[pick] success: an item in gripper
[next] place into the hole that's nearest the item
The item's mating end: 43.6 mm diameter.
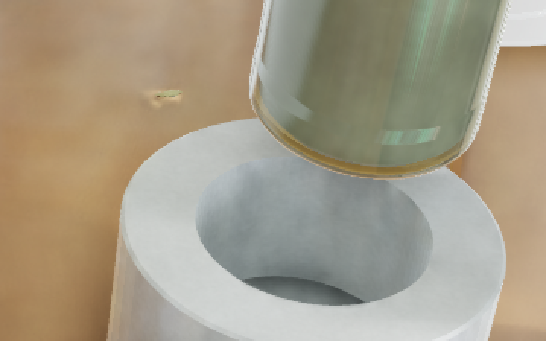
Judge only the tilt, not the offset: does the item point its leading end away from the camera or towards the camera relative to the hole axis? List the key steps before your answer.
If it were straight, the item would be seen about 56° from end-on
It's seen about 53° from end-on
Its rear end leans 56 - 53 = 3° towards the camera, so its leading end points away from the camera
Answer: away

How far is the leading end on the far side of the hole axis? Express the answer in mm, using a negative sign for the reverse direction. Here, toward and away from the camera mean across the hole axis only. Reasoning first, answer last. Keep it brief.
Leading end at (362, 108), hole at (314, 227)
Gap along the axis ≈ 13.5 mm
Pushed straight in, it lands at (351, 167)
Its miss has a component of 66.4 px away from the camera
Scale that way ≈ 3.15 px/mm
Offset = 66.4 / 3.15 = 21.1 mm
Answer: 21.1
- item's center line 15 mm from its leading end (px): (376, 44)
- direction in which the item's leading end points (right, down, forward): [-0.12, 0.72, 0.69]
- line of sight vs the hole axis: 53 degrees
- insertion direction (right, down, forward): [-0.11, 0.76, 0.64]
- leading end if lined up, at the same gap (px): (325, 168)
